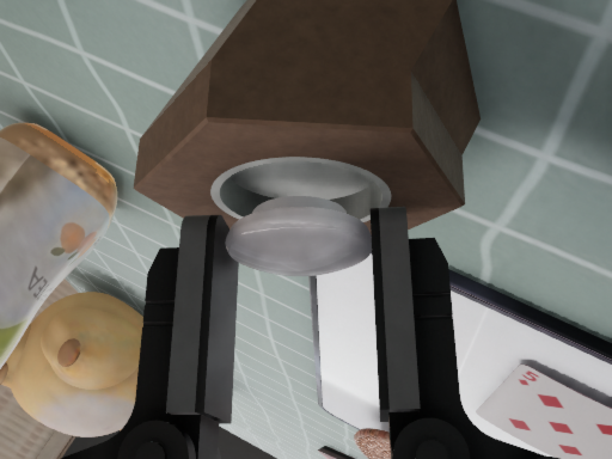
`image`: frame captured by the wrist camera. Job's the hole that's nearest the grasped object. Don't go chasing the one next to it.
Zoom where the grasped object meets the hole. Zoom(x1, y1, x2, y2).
zoom(170, 60, 440, 330)
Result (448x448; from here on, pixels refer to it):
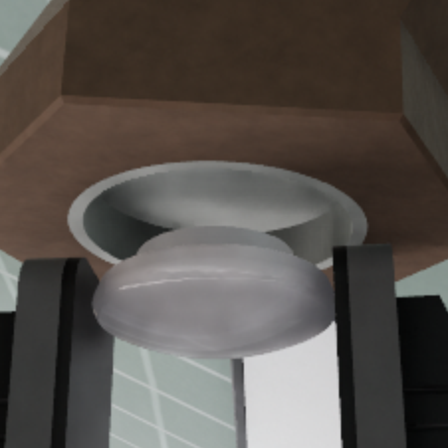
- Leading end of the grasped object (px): (215, 258)
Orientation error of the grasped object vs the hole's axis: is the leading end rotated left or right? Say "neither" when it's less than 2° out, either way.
neither
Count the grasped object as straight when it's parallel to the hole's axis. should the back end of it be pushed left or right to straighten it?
left
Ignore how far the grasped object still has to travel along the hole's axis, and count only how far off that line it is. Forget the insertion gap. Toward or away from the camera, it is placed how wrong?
Too much toward the camera
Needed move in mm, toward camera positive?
-2.0 mm
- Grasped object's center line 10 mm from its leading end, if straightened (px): (212, 335)
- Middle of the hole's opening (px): (217, 230)
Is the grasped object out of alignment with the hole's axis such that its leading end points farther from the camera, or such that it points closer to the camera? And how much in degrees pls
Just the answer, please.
0°
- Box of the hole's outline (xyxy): [83, 168, 351, 279]
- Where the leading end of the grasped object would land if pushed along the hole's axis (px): (216, 223)
